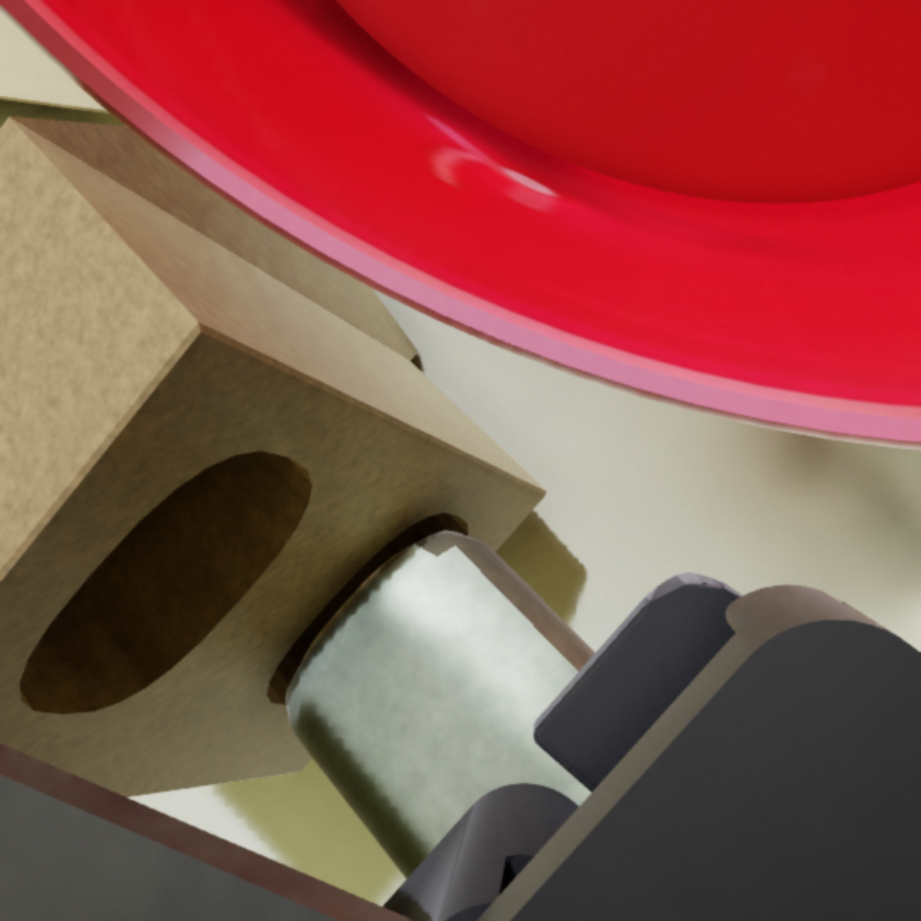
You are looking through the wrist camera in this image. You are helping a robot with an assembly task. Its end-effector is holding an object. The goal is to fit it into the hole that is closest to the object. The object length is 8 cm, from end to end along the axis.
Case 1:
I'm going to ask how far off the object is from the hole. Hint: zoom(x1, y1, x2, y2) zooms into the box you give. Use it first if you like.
zoom(70, 330, 560, 820)
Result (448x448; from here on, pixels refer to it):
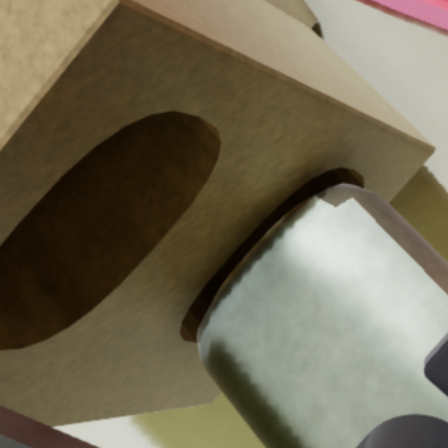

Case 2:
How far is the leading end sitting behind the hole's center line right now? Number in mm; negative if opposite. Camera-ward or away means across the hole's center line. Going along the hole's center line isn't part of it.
-4

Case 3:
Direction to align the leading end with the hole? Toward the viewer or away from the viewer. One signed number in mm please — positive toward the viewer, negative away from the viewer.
-4
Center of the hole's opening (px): [275, 257]
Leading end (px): [272, 255]
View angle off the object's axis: 67 degrees
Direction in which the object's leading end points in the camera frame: [-0.65, -0.63, 0.43]
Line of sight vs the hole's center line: 67 degrees
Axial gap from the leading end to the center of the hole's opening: 1 mm
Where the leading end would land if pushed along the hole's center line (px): [268, 251]
